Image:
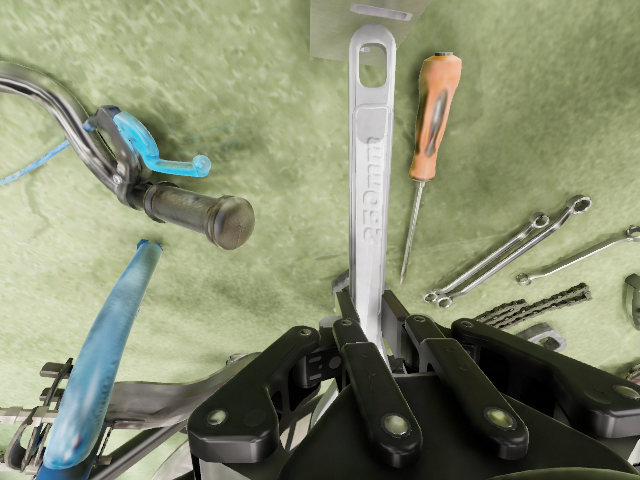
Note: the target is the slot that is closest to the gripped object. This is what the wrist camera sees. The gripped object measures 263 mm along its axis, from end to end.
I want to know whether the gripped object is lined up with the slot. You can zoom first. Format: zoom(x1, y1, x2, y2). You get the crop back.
zoom(240, 0, 490, 250)
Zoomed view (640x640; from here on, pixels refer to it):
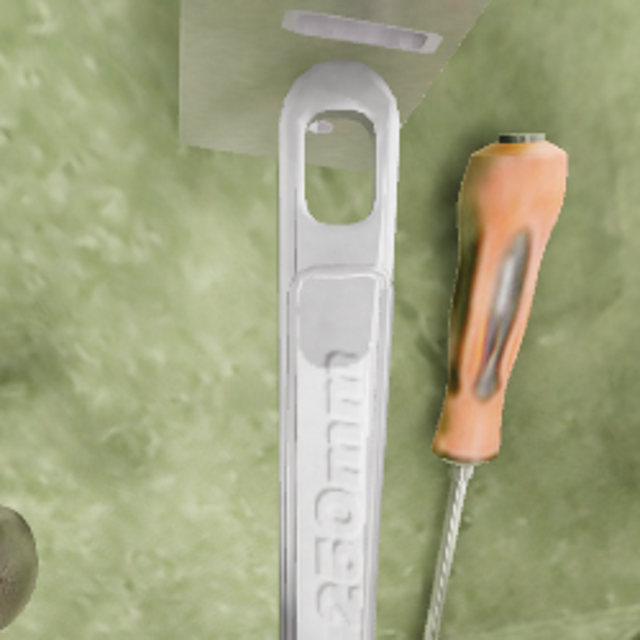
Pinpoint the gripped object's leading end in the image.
(339, 63)
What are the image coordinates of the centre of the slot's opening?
(361, 32)
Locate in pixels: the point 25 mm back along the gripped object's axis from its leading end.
(335, 198)
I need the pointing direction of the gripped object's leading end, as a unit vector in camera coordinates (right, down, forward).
[0.00, -0.99, -0.14]
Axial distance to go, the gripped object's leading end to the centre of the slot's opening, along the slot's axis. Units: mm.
4 mm
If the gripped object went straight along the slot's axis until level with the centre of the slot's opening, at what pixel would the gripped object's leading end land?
(342, 39)
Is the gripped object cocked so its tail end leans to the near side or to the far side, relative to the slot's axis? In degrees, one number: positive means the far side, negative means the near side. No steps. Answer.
-3
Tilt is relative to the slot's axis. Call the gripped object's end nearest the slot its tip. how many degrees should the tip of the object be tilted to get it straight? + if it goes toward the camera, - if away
+3°
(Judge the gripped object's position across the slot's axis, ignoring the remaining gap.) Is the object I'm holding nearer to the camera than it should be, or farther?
It's farther than it should be.
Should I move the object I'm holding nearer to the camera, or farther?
I should move it nearer.
